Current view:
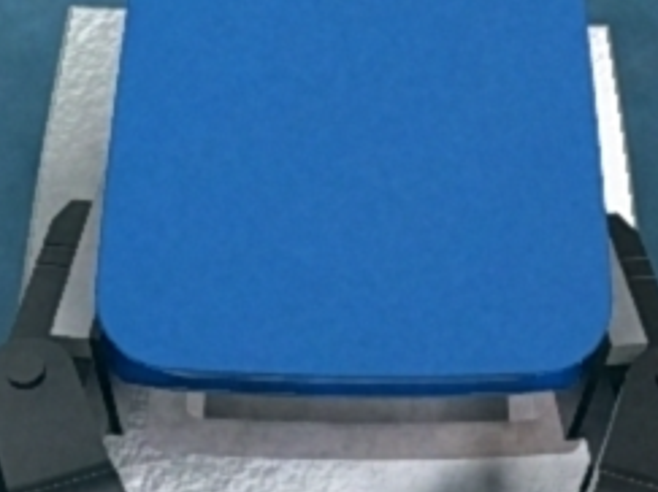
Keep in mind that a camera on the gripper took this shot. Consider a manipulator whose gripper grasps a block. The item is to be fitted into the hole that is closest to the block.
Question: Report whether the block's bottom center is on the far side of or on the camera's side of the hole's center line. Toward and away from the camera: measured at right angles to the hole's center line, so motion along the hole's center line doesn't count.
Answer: far side

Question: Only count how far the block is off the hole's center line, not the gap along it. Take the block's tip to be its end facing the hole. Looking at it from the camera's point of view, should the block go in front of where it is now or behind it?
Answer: front

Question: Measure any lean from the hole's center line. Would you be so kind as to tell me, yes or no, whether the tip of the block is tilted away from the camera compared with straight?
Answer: Yes

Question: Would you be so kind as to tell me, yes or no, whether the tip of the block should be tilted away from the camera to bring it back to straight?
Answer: No

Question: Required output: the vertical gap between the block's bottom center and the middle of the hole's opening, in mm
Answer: 5.5 mm

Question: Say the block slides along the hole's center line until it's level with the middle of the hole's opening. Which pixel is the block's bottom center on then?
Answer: (340, 235)
